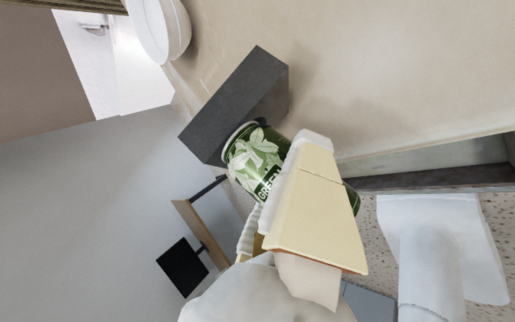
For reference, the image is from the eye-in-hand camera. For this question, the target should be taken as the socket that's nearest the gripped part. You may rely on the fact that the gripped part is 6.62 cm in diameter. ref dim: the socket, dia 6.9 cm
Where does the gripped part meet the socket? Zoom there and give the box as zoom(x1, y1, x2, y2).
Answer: zoom(150, 50, 320, 220)
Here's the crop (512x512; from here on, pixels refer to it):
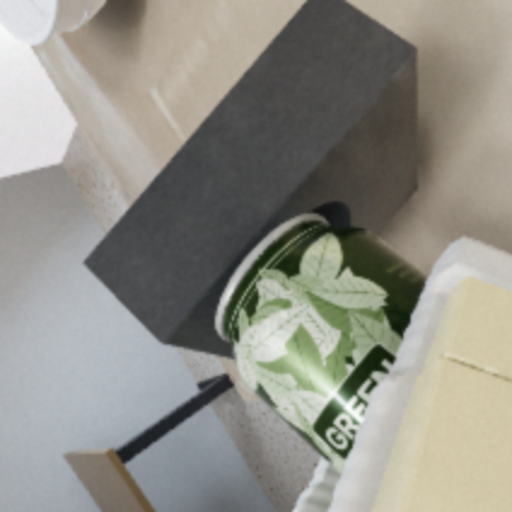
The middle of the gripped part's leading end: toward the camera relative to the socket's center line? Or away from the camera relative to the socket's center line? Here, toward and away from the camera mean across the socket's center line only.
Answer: toward
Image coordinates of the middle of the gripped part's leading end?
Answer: (273, 278)
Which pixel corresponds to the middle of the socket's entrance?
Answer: (294, 272)
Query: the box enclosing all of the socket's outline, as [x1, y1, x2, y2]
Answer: [231, 201, 351, 335]
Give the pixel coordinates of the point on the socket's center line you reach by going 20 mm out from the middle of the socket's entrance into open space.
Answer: (329, 303)
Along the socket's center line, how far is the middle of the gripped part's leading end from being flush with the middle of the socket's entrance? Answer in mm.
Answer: 7.0 mm
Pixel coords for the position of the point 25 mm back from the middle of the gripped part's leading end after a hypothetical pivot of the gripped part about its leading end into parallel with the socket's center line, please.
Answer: (324, 324)
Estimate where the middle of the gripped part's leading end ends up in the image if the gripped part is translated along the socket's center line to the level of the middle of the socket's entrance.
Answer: (259, 265)
